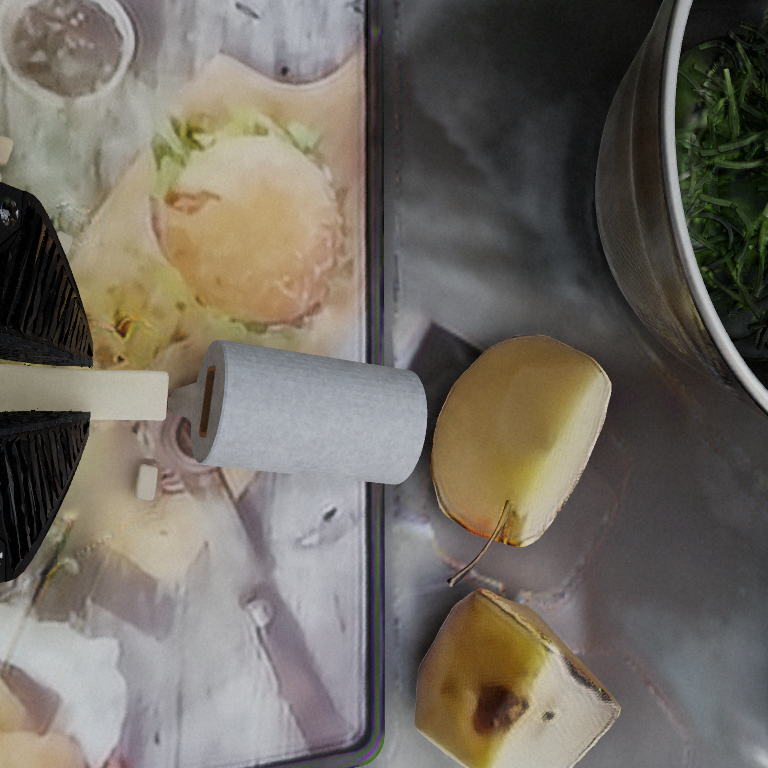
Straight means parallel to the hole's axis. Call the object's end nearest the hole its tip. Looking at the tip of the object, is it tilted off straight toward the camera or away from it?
Toward
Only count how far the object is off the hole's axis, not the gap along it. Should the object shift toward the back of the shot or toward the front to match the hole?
Toward the front
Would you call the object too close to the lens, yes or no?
No
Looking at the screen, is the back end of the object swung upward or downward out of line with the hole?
downward
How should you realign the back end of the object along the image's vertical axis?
Tilt it up
